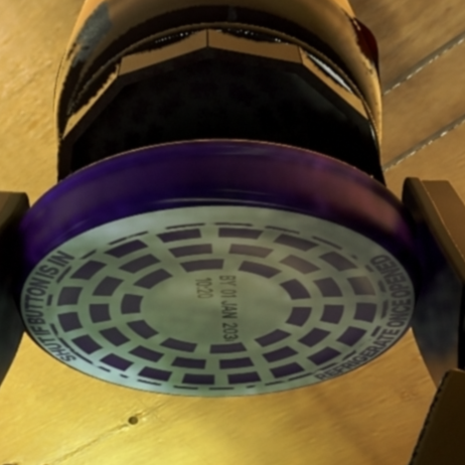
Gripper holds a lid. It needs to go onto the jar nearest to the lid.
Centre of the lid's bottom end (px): (215, 268)
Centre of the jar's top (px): (219, 205)
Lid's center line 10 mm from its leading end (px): (216, 321)
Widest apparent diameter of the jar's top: 332 px
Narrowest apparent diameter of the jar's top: 280 px
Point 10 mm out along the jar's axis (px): (220, 236)
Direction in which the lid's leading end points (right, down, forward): [0.00, -0.80, 0.60]
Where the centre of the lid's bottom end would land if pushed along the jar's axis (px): (214, 223)
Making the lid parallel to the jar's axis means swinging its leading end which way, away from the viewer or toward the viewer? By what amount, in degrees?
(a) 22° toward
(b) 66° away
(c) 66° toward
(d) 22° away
d
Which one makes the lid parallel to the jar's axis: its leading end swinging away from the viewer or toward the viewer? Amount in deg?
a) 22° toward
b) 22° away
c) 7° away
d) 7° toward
b
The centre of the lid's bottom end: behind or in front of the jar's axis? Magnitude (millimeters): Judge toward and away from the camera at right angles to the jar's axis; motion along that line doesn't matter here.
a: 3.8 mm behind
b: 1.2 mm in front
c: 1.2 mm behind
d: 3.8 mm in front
a
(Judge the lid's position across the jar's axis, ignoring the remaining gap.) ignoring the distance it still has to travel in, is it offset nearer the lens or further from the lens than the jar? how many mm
further from the lens, 3.8 mm
